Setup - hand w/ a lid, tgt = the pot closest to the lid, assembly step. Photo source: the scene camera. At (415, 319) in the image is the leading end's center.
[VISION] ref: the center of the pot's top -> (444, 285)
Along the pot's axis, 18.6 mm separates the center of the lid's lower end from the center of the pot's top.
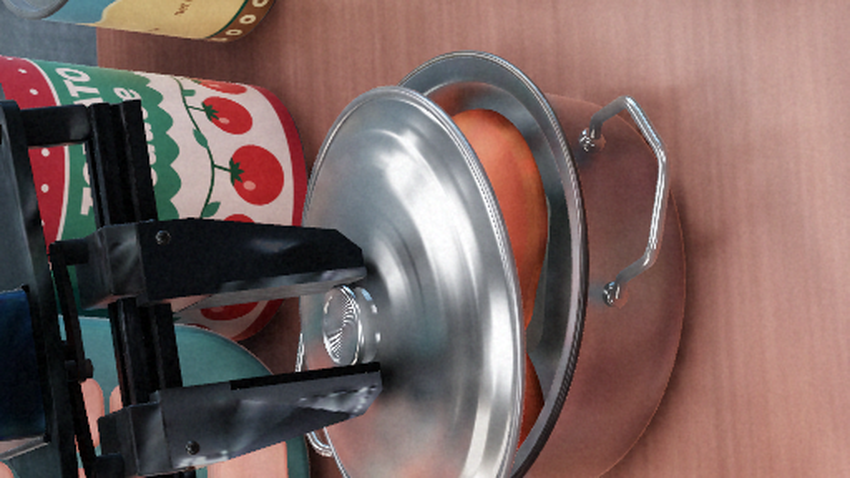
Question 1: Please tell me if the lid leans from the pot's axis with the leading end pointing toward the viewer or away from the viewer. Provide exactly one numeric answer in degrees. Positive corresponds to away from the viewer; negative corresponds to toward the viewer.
-5
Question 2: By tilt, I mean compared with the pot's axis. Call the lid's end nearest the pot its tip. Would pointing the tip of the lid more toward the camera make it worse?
Yes
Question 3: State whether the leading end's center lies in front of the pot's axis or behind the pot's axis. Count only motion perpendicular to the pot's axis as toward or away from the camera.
In front
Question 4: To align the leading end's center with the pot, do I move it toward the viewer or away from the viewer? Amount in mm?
Away, 18.8 mm
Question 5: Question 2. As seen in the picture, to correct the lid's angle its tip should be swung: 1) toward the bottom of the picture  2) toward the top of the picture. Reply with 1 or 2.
1
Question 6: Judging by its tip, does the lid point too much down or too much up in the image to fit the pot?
up
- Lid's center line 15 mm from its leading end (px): (349, 326)
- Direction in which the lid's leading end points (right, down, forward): [0.88, -0.09, 0.47]
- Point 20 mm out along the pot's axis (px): (363, 278)
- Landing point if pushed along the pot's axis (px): (491, 324)
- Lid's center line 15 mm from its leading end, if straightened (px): (352, 314)
